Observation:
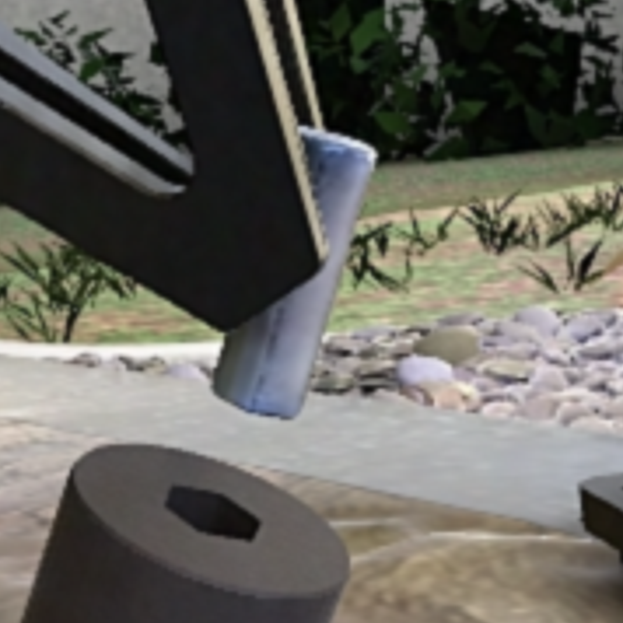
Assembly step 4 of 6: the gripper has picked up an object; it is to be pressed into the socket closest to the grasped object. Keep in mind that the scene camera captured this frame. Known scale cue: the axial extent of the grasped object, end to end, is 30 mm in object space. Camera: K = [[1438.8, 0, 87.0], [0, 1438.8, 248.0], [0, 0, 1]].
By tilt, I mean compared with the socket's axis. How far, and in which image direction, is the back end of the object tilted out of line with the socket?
4° to the left
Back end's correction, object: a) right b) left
a
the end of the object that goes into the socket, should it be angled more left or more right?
left
